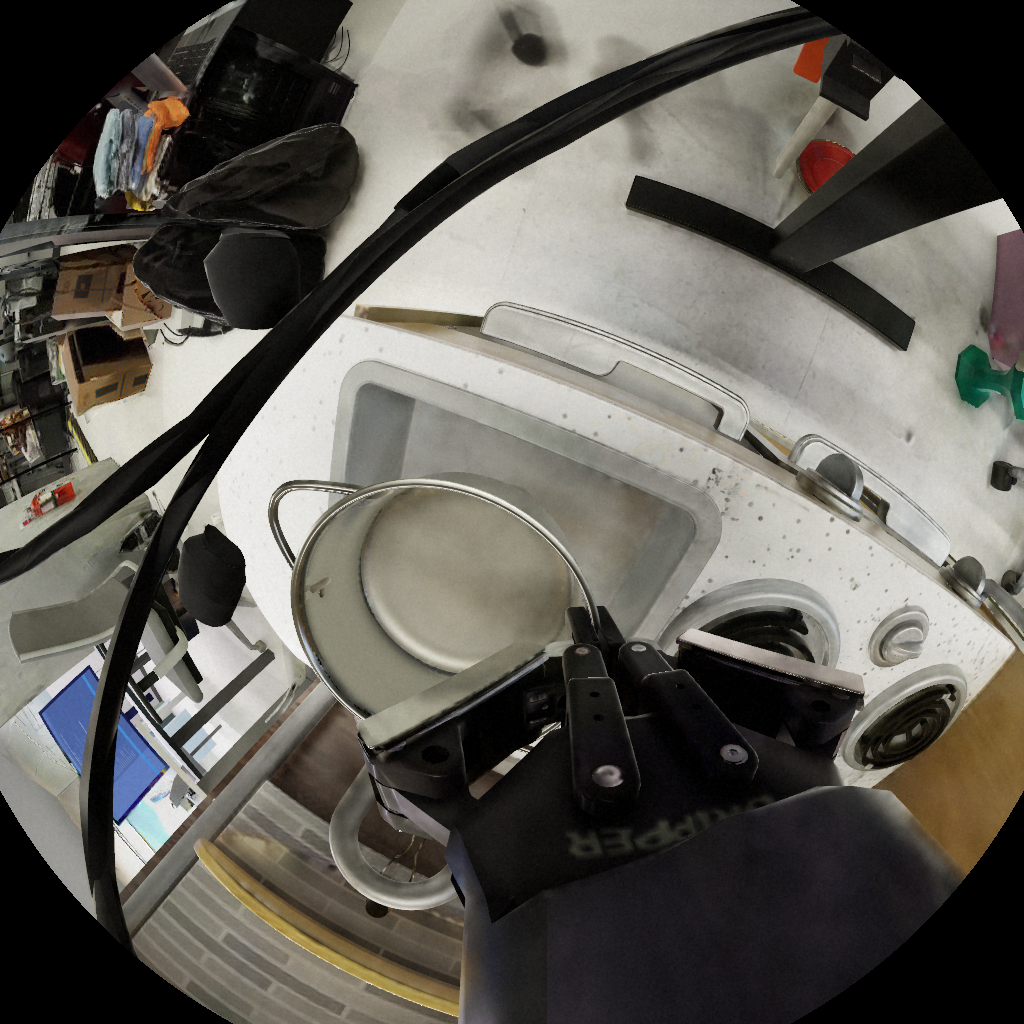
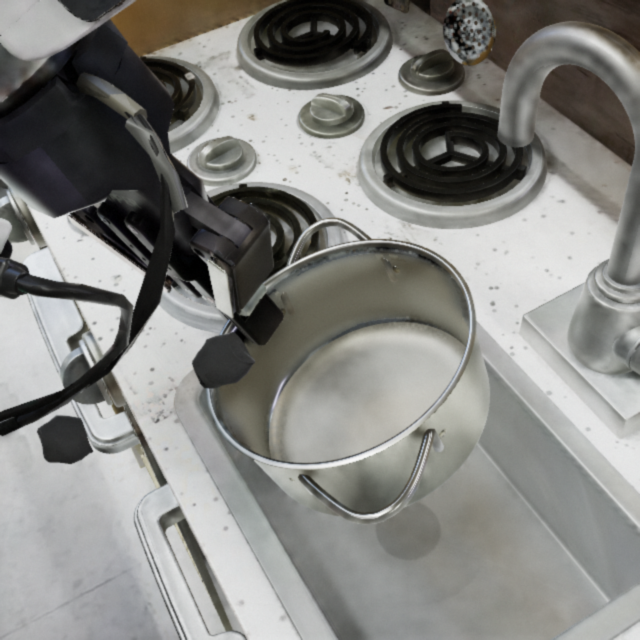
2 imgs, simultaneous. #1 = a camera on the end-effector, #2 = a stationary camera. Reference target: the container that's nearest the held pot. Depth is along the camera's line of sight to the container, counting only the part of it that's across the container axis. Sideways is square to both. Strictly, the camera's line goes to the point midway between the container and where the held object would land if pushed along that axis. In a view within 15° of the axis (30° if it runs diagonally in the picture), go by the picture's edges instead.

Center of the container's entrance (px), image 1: [480, 550]
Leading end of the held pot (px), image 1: [464, 581]
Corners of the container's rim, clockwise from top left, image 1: [357, 377], [704, 519], [591, 692], [337, 565]
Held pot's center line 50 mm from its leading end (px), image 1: [439, 630]
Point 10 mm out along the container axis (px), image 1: [474, 557]
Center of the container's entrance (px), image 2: [406, 468]
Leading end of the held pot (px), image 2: [376, 417]
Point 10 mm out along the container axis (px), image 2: [406, 458]
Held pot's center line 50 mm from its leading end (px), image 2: [342, 357]
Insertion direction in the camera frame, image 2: [0.09, 0.65, 0.75]
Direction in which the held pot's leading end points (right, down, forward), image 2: [0.36, 0.63, 0.69]
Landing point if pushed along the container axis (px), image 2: [380, 468]
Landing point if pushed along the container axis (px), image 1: [496, 540]
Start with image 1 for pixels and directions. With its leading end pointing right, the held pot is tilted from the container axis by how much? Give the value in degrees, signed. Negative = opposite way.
-5
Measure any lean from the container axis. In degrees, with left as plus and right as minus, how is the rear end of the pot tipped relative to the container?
-5°
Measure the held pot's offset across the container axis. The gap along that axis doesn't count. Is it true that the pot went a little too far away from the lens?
No
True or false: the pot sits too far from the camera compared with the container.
False
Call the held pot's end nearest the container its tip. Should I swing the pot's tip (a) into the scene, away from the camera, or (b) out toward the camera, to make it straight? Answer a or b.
b
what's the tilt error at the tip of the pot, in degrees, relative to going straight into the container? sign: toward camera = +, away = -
-16°
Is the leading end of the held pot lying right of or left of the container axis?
Right
